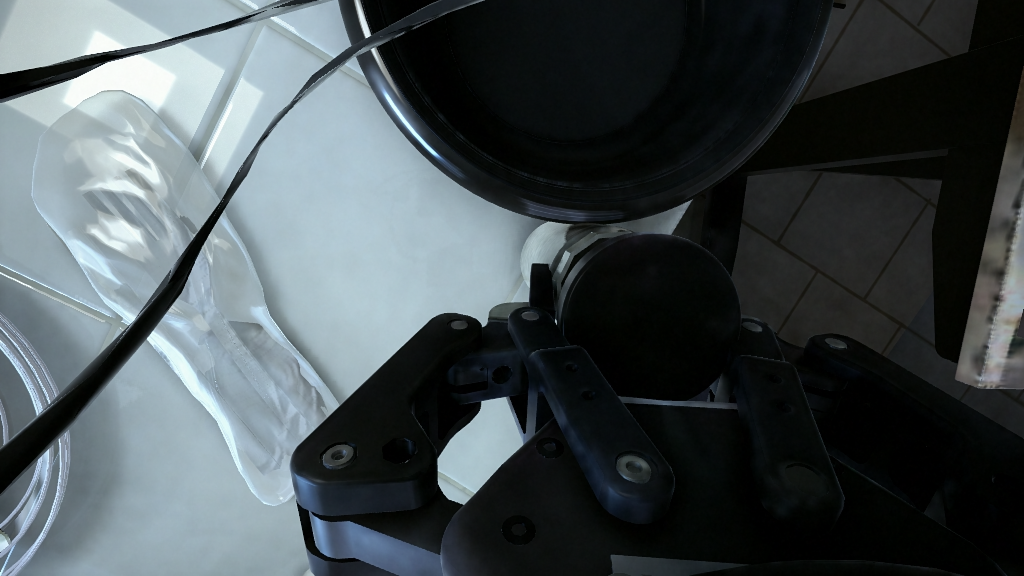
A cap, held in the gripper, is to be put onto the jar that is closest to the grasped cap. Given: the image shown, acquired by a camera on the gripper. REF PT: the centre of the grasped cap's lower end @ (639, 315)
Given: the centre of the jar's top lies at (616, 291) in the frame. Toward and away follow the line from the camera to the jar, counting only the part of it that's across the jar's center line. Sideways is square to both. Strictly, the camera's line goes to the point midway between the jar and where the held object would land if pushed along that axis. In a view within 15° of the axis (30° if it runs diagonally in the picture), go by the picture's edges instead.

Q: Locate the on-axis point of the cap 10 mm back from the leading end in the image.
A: (650, 324)
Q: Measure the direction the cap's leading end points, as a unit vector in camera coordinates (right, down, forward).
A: [0.00, -0.16, 0.99]
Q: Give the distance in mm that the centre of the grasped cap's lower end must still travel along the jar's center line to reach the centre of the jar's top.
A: 24.6 mm
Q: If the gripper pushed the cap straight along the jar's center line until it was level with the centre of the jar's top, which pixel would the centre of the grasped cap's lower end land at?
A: (611, 297)
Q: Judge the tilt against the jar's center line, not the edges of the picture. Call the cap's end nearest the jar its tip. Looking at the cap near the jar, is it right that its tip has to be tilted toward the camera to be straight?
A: Yes
